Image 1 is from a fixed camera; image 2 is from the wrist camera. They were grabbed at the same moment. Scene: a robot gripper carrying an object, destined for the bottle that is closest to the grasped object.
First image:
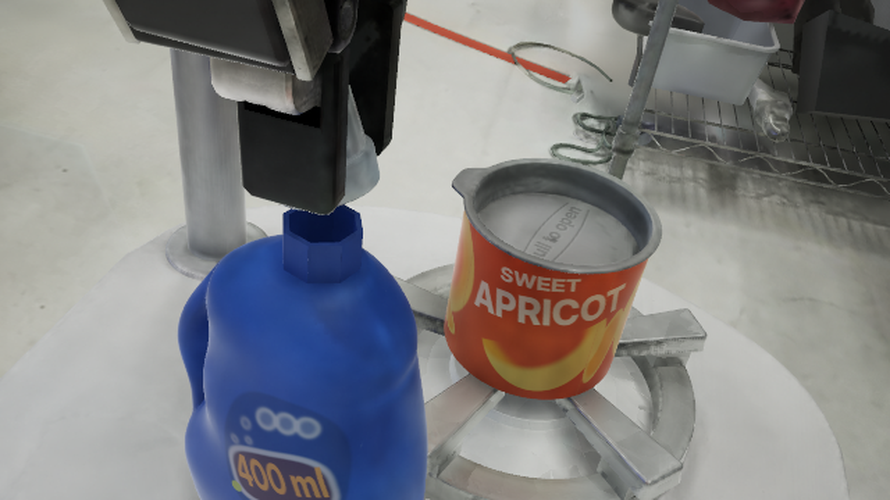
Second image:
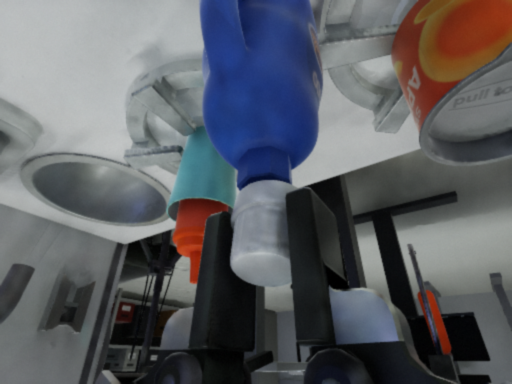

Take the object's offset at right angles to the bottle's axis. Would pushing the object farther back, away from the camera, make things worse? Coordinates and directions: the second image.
No
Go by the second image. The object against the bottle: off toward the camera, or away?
toward the camera
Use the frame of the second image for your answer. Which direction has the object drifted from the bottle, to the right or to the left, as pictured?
It has drifted to the right.
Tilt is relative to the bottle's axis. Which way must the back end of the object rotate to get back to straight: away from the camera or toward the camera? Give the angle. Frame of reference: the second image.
Away from the camera, 16°
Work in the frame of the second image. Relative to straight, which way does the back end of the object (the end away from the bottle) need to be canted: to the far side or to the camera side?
Far side
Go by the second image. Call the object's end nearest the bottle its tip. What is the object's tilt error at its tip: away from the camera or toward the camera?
The tip is off by 16° away from the camera.
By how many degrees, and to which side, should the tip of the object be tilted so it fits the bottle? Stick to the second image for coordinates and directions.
7° to the left
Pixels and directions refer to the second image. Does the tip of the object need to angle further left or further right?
Further left
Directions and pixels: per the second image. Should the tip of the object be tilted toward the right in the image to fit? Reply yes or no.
no
